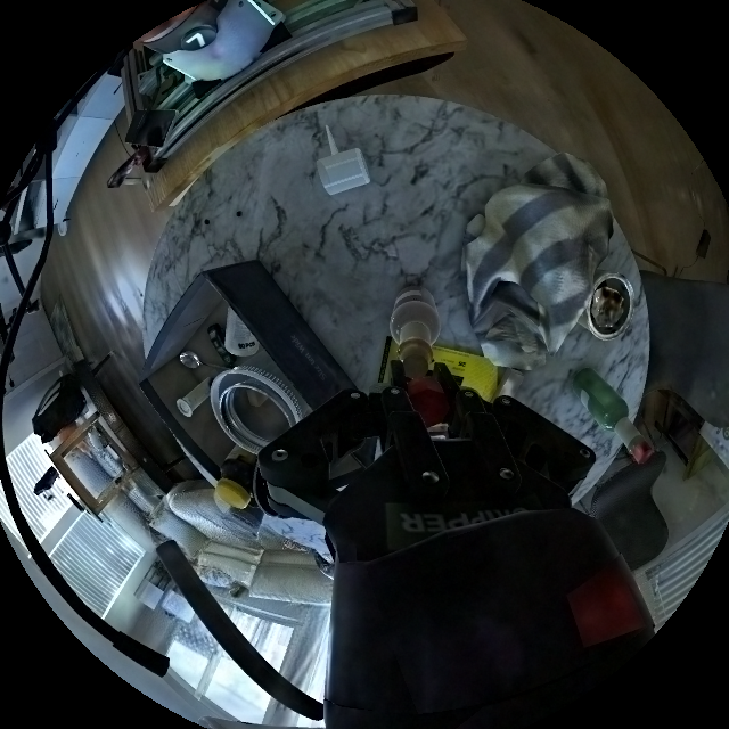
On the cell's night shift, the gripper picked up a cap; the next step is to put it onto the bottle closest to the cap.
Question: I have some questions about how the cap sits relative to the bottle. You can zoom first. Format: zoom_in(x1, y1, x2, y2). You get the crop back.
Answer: zoom_in(350, 310, 470, 430)
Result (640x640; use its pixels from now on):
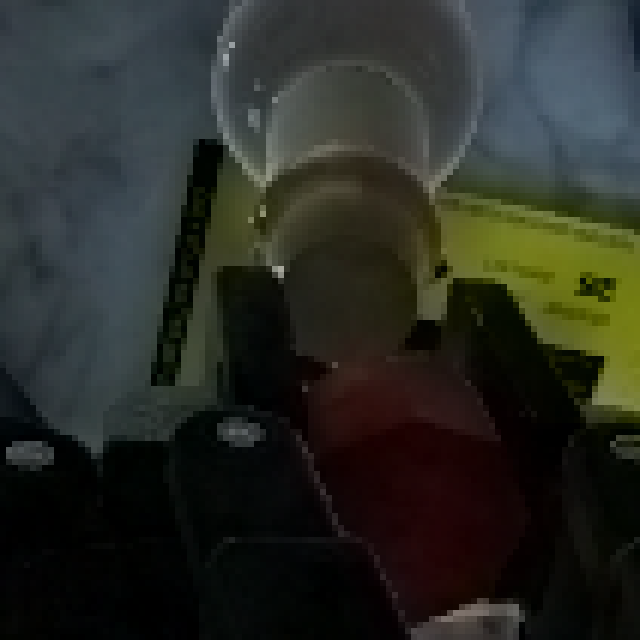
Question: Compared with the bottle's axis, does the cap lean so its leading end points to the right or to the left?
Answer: Left
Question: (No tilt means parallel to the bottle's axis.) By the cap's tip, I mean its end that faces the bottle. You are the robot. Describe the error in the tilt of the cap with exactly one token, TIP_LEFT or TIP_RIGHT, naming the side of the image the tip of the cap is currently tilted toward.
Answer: TIP_LEFT
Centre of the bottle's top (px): (345, 303)
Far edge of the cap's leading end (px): (383, 550)
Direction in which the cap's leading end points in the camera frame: [0.01, -0.38, 0.92]
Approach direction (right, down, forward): [0.17, -0.44, 0.88]
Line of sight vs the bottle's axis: 26.8°
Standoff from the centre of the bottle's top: 33.5 mm
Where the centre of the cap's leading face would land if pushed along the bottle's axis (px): (381, 309)
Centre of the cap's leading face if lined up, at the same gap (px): (342, 448)
